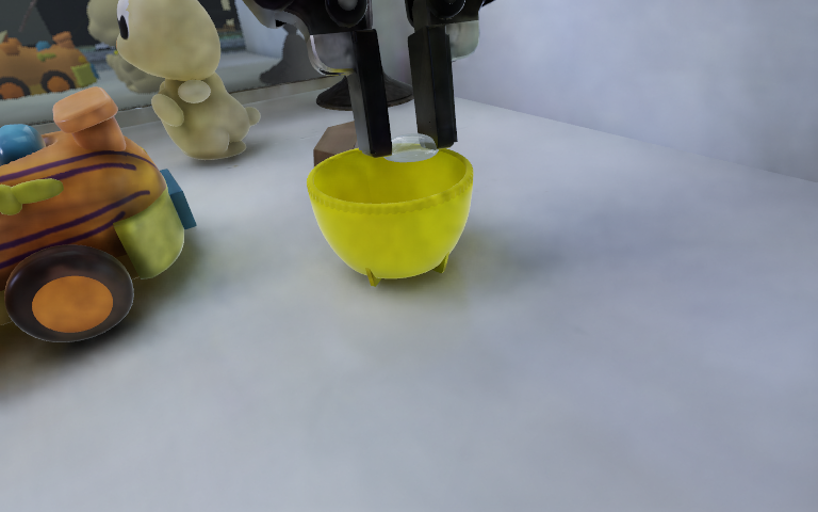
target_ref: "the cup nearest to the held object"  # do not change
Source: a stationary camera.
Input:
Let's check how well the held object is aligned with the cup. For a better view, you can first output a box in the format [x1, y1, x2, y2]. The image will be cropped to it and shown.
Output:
[210, 30, 570, 390]
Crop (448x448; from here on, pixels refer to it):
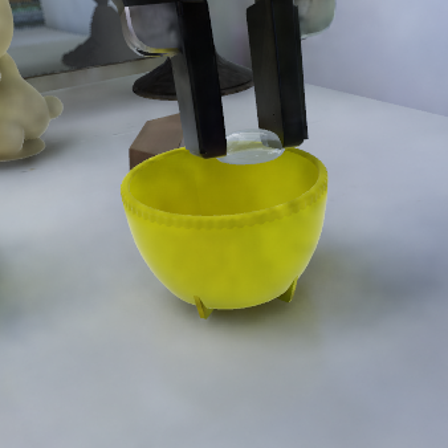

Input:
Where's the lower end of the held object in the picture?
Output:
[250, 157]

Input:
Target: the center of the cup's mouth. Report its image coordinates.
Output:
[223, 173]

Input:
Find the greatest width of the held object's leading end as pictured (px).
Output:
69 px

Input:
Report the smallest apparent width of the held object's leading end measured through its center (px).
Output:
17 px

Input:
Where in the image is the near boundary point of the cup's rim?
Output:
[224, 214]

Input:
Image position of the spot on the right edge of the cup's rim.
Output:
[318, 166]

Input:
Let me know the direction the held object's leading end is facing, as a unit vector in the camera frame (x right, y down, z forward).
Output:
[0.08, 0.89, 0.45]

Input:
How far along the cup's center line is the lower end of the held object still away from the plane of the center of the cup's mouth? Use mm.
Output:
3.6 mm

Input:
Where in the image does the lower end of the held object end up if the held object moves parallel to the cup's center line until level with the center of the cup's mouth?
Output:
[250, 169]

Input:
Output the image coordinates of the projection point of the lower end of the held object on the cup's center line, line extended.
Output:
[222, 161]

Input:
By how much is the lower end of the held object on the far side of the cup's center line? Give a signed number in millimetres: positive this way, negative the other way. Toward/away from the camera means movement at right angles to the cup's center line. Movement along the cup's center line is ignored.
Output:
+1.4

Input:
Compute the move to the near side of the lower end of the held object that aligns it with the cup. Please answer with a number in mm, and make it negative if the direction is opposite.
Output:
+1.4

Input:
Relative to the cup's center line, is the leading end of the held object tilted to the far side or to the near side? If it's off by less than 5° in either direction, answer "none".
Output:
near side

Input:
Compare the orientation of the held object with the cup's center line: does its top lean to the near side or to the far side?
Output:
far side
